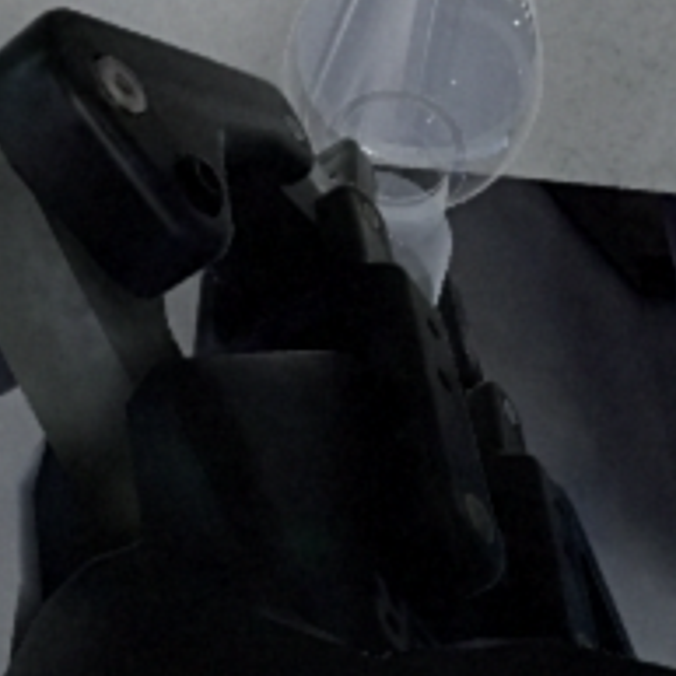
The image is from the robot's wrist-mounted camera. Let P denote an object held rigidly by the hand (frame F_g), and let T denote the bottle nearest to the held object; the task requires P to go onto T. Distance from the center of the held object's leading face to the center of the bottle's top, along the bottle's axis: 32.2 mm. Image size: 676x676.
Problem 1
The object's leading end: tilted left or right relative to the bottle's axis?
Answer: Right
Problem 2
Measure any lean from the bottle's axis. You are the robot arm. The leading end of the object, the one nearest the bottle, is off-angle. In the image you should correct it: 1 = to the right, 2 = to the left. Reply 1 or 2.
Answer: 2
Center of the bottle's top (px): (393, 159)
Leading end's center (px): (376, 236)
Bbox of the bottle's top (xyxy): [321, 91, 467, 221]
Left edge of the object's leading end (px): (304, 214)
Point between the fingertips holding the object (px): (367, 236)
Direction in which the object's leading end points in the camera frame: [0.26, -0.56, 0.79]
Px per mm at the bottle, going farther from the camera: 3.9
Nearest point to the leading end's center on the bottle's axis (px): (375, 235)
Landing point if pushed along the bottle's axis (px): (394, 159)
